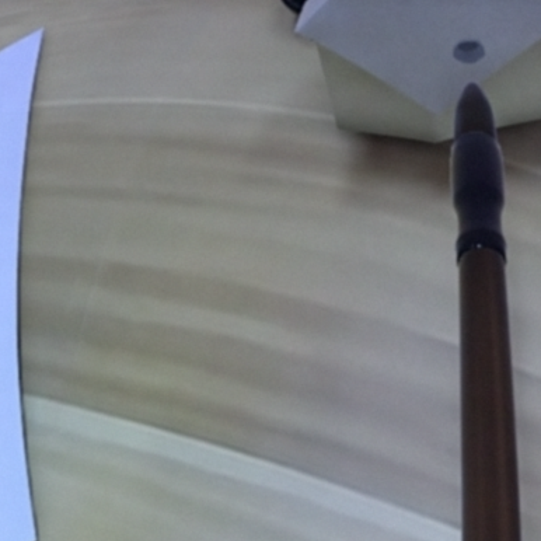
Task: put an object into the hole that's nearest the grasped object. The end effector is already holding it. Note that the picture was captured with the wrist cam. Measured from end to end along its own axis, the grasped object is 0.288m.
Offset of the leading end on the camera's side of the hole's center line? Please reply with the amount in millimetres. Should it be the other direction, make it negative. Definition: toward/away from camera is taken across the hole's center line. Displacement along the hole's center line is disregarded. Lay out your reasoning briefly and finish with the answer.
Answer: Leading end at (472, 82), hole at (468, 51)
Gap along the axis ≈ 28.1 mm
Pushed straight in, it lands at (465, 42)
Its miss has a component of 9.0 px towards the camera
Scale that way ≈ 2.94 px/mm
Offset = 9.0 / 2.94 = 3.1 mm
Answer: 3.1
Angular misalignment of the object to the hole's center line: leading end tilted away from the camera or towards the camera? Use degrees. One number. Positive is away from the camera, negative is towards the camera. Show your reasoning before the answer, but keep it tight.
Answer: If it were straight, the object would be seen about 26° from end-on
It's seen about 25° from end-on
Its back end leans 26 - 25 = 1° towards the camera, so its leading end points away from the camera
Answer: 1
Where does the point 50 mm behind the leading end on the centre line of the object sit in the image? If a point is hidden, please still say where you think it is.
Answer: (477, 186)
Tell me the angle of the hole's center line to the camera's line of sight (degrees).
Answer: 24 degrees
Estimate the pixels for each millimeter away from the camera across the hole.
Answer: 2.9
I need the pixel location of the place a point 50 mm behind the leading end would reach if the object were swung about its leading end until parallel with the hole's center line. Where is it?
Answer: (489, 189)
